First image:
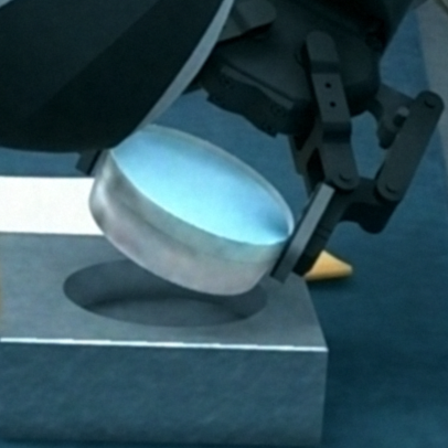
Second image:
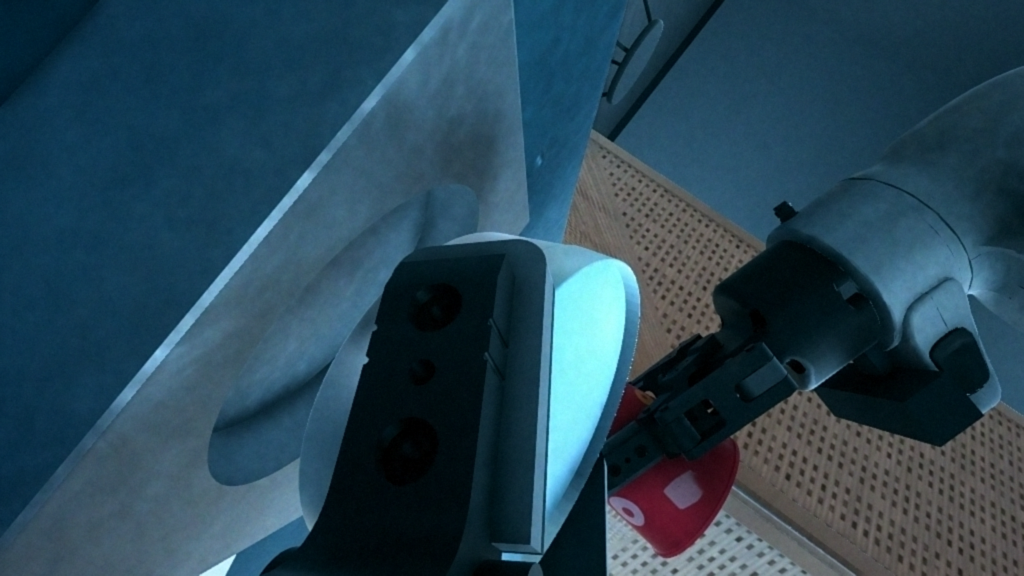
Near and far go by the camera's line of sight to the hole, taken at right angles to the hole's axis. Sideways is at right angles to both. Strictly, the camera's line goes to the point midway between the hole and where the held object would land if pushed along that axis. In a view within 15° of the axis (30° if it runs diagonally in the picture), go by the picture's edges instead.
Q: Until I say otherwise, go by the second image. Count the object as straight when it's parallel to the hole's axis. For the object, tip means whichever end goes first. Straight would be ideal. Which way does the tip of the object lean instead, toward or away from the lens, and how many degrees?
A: Away from the lens, 23°
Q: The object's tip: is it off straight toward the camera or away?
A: Away, by 23°.
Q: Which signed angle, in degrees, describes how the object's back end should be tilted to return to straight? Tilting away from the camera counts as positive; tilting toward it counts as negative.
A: +23°
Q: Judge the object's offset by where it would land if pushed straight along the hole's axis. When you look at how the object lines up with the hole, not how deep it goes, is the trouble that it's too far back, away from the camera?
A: No
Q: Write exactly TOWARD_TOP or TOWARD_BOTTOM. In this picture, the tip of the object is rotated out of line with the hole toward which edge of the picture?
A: TOWARD_BOTTOM
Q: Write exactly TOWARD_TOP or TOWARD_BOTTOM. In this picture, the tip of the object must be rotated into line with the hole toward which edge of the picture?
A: TOWARD_TOP
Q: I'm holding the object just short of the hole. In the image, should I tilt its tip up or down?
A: Up
